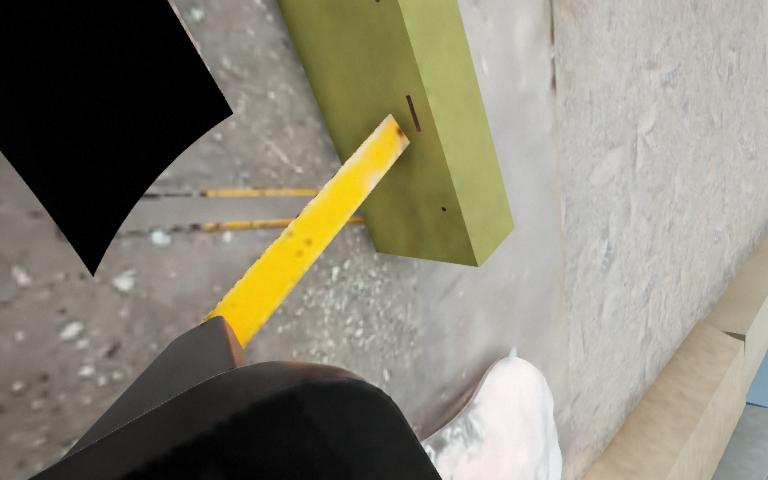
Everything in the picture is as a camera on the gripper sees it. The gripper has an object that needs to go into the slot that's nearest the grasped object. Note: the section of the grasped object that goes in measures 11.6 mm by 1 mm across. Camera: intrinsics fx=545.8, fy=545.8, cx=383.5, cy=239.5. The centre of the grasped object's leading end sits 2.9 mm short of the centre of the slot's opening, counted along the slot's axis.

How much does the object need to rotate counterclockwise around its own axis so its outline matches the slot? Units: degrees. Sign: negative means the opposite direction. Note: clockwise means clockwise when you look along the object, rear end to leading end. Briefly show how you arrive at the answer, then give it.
Across its leading end, its midline runs from (390, 113) to (409, 142)
Matched to the slot, that would run from (393, 112) to (406, 143)
So it's rolled about 14° counterclockwise
Answer: -14

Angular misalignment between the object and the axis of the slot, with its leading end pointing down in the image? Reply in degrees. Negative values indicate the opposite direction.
-9

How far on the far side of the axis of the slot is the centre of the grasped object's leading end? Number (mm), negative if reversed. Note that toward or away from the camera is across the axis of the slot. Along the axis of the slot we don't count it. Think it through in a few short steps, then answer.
Leading end at (399, 128), slot at (413, 113)
Gap along the axis ≈ 2.9 mm
Pushed straight in, it lands at (405, 124)
Its miss has a component of 13.3 px away from the camera
Scale that way ≈ 2.23 px/mm
Offset = 13.3 / 2.23 = 6.0 mm
Answer: 6.0

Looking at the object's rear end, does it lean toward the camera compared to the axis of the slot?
Yes

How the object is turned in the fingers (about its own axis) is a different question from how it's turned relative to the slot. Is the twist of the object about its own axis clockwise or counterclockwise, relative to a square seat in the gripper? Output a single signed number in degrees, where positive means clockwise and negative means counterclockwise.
-13

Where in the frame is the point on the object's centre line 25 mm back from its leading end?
(364, 171)

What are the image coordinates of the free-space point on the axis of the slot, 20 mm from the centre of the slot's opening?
(374, 141)

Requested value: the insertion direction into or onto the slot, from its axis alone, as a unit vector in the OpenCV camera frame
[0.61, -0.54, 0.58]

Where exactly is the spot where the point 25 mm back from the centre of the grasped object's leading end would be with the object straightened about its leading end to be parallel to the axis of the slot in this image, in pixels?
(349, 164)
